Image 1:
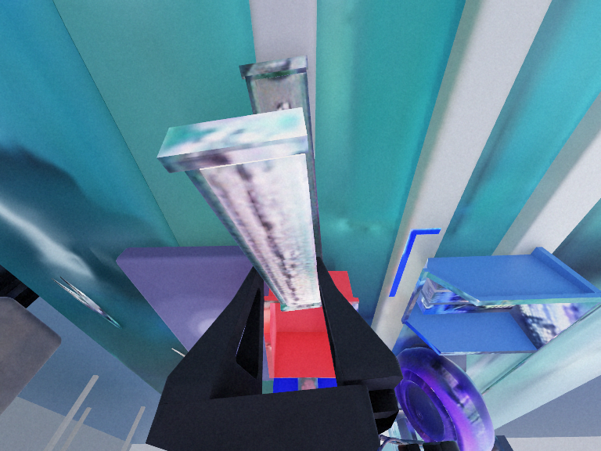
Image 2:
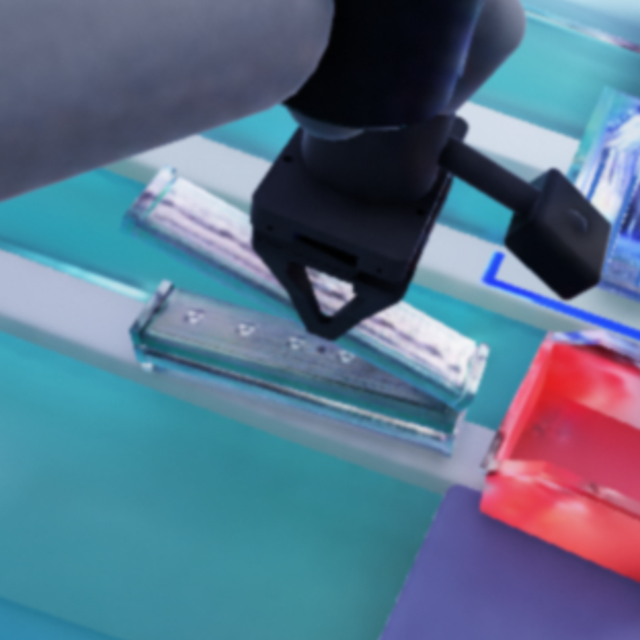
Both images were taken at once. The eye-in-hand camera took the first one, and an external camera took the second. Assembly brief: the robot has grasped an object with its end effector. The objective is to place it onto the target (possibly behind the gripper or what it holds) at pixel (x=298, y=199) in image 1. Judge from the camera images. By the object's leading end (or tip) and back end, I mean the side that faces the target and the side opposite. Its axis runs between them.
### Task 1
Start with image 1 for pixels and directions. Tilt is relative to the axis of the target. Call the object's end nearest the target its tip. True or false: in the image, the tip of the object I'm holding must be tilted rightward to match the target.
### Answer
True

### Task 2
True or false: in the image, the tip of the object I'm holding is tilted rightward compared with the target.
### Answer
False

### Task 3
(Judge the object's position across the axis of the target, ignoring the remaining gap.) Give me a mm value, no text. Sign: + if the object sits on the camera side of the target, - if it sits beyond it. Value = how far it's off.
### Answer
-9.5

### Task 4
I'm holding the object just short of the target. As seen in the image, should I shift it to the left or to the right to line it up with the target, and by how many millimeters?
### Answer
To the right, 7.7 mm

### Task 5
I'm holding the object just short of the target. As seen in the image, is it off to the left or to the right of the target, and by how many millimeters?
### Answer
To the left, 7.7 mm

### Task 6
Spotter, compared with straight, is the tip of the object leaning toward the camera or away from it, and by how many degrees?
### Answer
Toward the camera, 20°

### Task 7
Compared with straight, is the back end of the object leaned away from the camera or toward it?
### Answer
Away from the camera

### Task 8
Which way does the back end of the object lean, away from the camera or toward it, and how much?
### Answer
Away from the camera, 20 degrees.
